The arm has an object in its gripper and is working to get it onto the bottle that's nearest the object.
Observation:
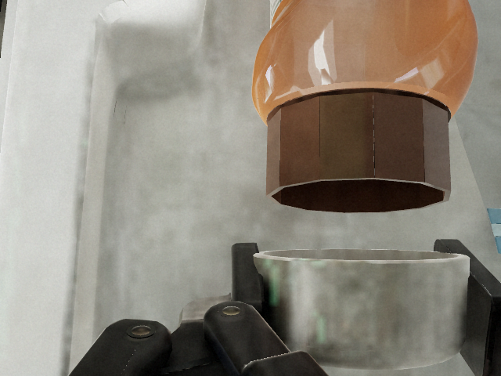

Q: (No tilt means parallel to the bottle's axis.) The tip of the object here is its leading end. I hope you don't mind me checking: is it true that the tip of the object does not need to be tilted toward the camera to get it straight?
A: Yes
